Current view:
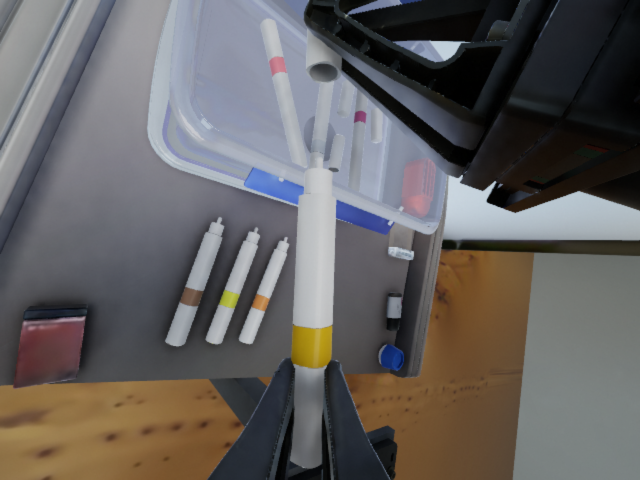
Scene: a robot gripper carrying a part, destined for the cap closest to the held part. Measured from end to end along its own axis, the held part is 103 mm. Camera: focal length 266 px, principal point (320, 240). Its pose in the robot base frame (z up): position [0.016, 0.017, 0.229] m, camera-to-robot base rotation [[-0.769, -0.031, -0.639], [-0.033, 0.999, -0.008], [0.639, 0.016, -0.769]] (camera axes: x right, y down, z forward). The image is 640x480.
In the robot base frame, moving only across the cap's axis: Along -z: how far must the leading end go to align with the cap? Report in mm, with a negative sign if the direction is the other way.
2.6
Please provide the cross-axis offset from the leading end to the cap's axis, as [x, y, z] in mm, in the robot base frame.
[-2.7, 0.0, -2.6]
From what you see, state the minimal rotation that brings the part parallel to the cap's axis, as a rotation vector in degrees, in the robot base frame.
[-5, 0, 4]
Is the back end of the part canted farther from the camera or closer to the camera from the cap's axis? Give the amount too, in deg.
closer, 6°
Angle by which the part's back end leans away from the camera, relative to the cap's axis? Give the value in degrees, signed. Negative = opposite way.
-6
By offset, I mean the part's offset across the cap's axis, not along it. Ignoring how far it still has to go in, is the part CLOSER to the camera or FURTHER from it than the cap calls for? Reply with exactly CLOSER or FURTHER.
CLOSER
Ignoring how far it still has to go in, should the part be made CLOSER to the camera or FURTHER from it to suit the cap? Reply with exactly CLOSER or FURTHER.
FURTHER
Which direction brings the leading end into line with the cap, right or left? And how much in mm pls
right, 0.5 mm
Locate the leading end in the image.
(319, 157)
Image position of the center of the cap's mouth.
(323, 73)
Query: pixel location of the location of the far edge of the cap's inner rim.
(323, 81)
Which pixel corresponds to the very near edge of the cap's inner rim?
(323, 63)
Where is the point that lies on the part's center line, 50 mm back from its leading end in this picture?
(313, 293)
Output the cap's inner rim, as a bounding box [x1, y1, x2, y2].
[309, 63, 337, 81]
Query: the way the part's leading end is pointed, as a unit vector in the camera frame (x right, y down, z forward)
[0.04, -0.99, 0.12]
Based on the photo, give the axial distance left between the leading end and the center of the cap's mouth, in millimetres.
33.7 mm
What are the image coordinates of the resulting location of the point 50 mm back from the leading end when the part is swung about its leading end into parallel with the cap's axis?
(314, 291)
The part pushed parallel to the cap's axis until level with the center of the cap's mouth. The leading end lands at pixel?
(322, 66)
